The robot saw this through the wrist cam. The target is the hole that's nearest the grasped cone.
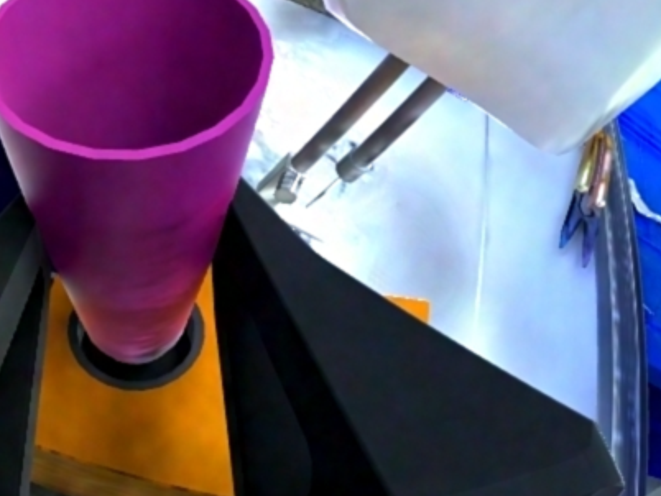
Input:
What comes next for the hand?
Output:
It's lined up and straight, so slide it straight in.
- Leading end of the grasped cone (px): (135,329)
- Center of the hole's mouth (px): (136,329)
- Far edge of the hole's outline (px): (137,280)
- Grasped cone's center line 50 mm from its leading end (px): (131,204)
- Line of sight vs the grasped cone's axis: 24°
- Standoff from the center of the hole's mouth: 1.2 mm
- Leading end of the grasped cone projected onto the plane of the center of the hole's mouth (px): (135,331)
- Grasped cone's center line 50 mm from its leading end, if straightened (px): (138,205)
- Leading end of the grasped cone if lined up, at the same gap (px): (136,327)
